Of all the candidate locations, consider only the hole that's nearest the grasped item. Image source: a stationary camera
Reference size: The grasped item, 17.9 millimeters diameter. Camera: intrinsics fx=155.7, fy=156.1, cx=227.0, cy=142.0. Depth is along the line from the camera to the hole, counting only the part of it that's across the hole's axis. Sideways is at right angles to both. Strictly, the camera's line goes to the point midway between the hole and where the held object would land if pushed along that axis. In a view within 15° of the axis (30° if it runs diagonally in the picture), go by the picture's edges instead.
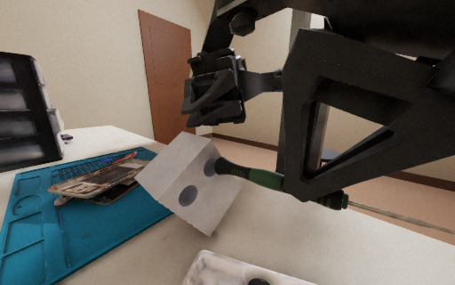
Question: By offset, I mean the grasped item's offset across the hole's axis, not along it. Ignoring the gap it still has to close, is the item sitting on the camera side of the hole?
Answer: No

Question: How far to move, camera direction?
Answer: 5.3 mm toward the camera.

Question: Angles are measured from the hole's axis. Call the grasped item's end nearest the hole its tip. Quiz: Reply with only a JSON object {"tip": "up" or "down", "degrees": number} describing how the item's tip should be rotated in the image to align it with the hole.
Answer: {"tip": "up", "degrees": 5.1}

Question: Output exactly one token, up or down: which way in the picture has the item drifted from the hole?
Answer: up
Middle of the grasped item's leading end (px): (219, 165)
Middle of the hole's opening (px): (211, 167)
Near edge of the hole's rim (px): (204, 164)
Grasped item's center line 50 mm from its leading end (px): (266, 178)
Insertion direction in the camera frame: [-0.73, -0.19, 0.66]
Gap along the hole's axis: 3.5 mm
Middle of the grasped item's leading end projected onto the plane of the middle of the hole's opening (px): (216, 164)
